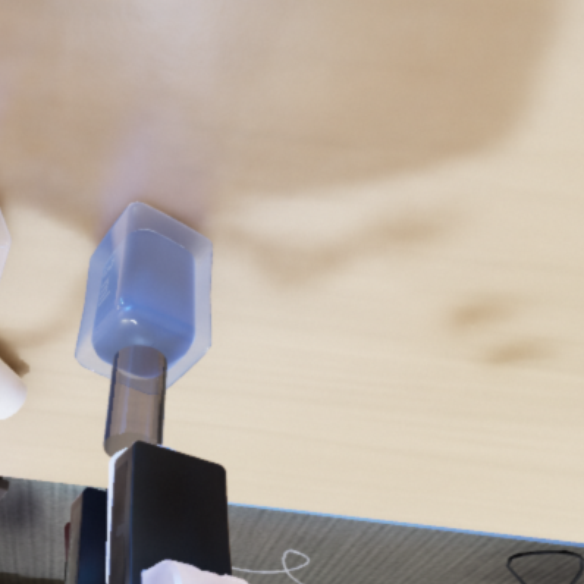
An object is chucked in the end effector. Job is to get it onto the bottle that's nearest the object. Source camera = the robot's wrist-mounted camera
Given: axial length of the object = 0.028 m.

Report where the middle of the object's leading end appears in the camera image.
(148, 465)
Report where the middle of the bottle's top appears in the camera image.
(132, 449)
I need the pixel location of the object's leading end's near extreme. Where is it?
(150, 443)
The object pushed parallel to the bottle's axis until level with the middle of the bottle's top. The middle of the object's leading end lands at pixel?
(149, 450)
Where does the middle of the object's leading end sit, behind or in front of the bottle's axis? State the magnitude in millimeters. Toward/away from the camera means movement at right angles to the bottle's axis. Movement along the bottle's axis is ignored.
0 mm
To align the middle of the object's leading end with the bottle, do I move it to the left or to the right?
left
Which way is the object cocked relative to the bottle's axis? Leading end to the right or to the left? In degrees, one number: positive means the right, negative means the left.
-3.4
